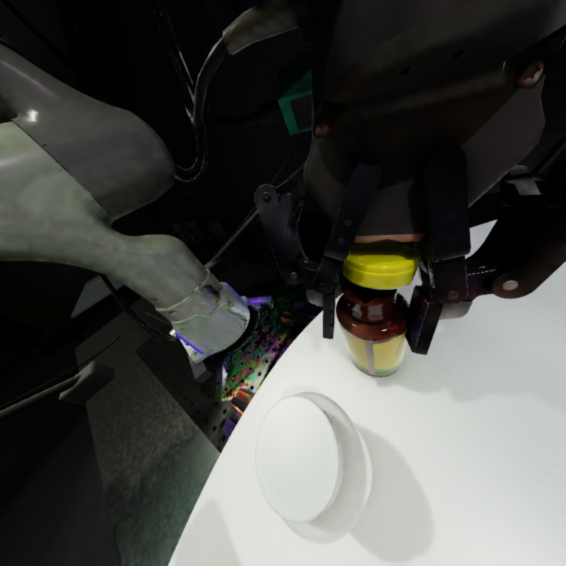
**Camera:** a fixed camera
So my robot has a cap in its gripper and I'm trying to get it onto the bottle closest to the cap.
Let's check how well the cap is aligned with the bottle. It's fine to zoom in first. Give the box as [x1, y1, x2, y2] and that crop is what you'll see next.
[310, 230, 450, 370]
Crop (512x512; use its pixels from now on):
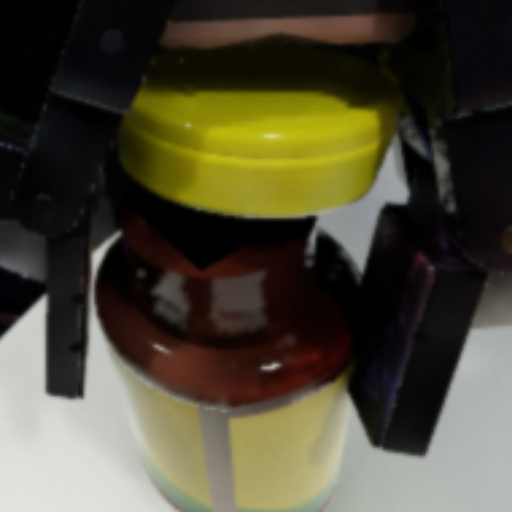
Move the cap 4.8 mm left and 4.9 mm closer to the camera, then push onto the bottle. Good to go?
No. Swing the cap's top 10° left and 14° closer to the camera, pivoting on its bottom. Then make that move, and guide it straight on.
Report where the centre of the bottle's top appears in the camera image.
(210, 207)
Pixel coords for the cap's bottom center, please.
(237, 154)
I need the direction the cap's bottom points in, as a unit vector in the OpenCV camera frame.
[0.14, 0.84, 0.52]
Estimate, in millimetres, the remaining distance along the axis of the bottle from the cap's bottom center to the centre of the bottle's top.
8.1 mm
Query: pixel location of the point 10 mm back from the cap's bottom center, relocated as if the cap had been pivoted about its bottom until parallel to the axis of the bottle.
(235, 110)
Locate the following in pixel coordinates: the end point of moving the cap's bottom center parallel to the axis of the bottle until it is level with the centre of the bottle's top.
(238, 186)
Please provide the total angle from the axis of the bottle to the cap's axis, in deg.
17
